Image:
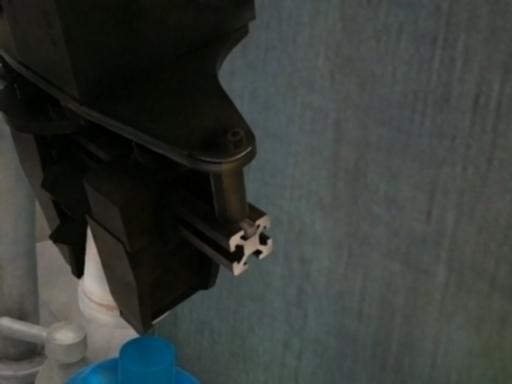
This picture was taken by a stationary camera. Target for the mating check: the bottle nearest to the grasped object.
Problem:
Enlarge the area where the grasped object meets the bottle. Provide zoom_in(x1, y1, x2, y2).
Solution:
zoom_in(20, 204, 200, 384)
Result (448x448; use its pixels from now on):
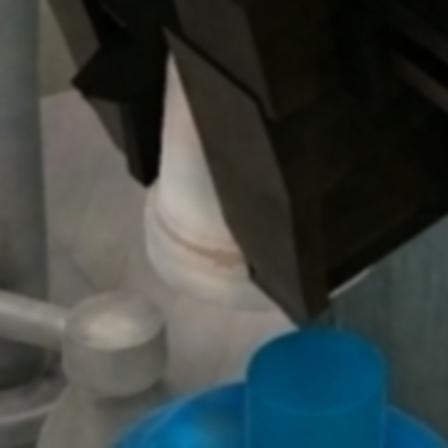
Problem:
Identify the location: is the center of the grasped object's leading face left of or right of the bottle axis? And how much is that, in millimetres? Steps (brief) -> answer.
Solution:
Leading end at (265, 240), bottle at (316, 367)
Gap along the axis ≈ 16.1 mm
Pushed straight on, it lands at (263, 362)
Its miss has a component of 53.6 px left
Scale that way ≈ 9.13 px/mm
Offset = 53.6 / 9.13 = 5.9 mm
So: 5.9 mm left
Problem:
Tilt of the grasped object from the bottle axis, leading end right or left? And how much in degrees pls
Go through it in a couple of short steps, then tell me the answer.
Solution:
Leading end at (265, 240)
10 mm back along its center line: (264, 163)
If it were straight, that would be at (267, 160)
The difference has a component of 2.5 px left
At about 9.66 px/mm, that's 2.5 / 9.66 = 0.3 mm
Its rear end leans asin(0.3 / 10) = 2° that way, so its leading end points right
So: 2° right
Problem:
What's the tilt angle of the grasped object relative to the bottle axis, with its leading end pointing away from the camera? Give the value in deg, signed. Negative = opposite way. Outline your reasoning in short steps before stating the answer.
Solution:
Leading end at (265, 240)
10 mm back along its center line: (264, 163)
If it were straight, that would be at (267, 160)
The difference has a component of 3.0 px toward the camera
At about 5.02 px/mm, that's 3.0 / 5.02 = 0.6 mm
Its rear end leans asin(0.6 / 10) = 3° that way, so its leading end points away from the camera
So: +3
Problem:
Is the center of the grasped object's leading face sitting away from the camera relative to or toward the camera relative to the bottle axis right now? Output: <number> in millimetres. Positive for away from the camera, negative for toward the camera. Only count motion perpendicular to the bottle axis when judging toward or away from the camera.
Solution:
+1.0
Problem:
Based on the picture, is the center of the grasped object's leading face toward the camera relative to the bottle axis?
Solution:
No
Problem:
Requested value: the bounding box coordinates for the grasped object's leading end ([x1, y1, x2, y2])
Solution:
[146, 172, 382, 315]
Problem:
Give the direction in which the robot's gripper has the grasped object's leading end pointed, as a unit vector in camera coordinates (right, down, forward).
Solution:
[-0.07, 0.87, 0.49]
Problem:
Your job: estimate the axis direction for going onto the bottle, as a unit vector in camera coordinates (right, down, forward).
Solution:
[-0.09, 0.90, 0.43]
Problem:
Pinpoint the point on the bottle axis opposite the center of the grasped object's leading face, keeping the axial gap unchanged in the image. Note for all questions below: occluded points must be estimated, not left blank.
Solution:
(321, 246)
